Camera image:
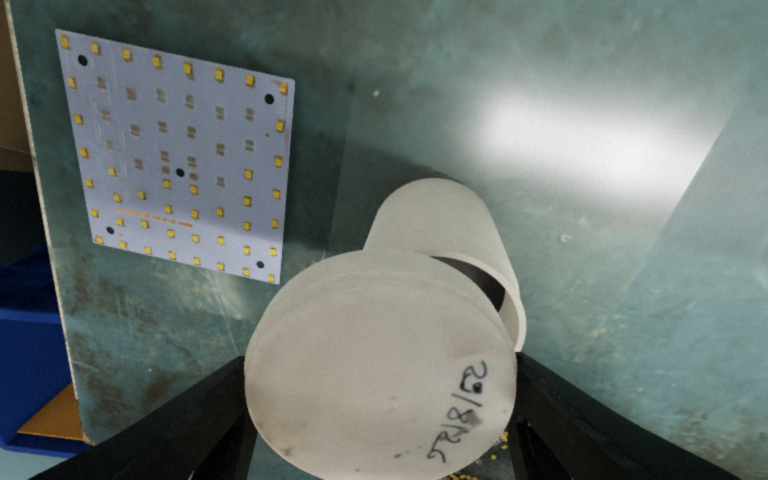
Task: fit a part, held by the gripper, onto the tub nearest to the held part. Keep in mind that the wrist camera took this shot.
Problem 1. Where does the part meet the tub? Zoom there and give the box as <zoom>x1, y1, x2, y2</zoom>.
<zoom>180, 30, 630, 480</zoom>
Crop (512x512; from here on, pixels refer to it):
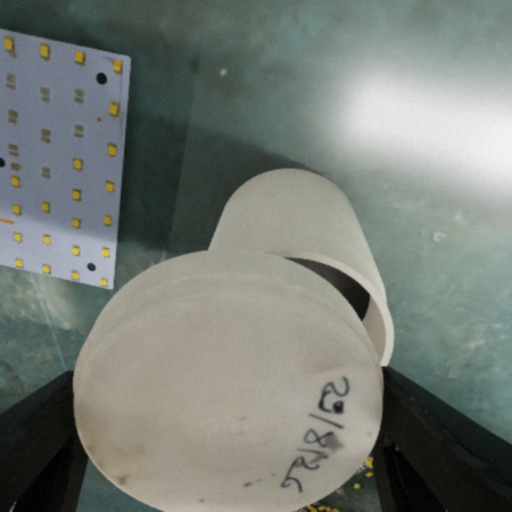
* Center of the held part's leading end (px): [228, 370]
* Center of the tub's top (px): [287, 341]
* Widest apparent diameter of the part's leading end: 279 px
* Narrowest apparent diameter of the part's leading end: 217 px
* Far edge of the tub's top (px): [278, 416]
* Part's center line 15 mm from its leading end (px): [228, 424]
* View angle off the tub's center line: 39°
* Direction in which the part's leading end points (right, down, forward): [0.00, -0.42, 0.91]
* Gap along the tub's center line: 15.7 mm
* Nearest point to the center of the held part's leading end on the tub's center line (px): [286, 386]
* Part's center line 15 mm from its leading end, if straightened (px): [219, 424]
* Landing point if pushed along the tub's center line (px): [236, 328]
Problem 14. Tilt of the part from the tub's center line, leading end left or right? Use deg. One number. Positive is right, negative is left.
-7
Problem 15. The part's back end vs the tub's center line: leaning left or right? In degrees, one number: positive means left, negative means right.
-7
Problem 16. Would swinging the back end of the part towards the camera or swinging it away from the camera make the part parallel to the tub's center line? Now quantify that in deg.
Away, 1°
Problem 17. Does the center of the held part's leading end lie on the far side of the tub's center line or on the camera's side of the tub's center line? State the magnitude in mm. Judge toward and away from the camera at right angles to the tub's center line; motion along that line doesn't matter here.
Camera's side, 2.6 mm
